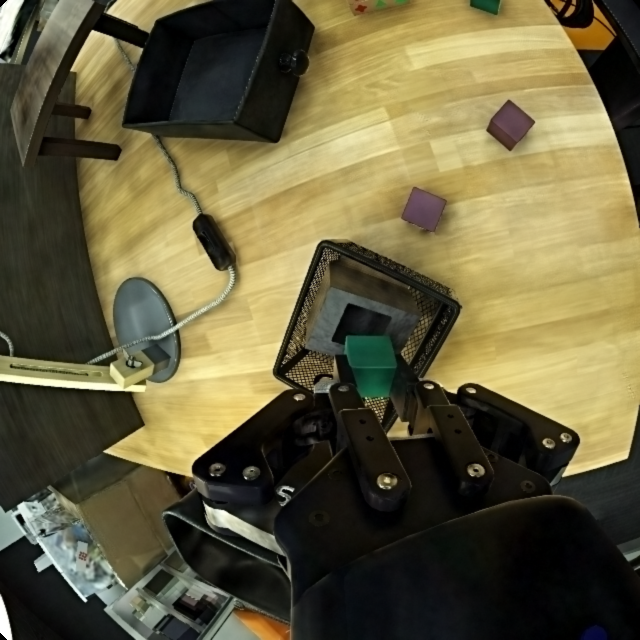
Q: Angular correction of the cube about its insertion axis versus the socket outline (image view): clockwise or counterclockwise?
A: clockwise

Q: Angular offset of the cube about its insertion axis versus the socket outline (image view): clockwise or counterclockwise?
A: counterclockwise

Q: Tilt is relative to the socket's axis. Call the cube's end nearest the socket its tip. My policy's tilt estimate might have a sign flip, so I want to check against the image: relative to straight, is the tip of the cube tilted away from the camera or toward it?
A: The tip is tilted toward the camera.

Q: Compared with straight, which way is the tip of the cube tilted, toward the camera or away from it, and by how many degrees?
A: Toward the camera, 6°

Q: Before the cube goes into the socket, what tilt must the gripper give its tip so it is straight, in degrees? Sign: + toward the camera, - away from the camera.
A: -6°

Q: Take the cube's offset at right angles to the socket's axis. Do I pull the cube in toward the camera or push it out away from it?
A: Pull it in toward the camera, 14.5 mm.
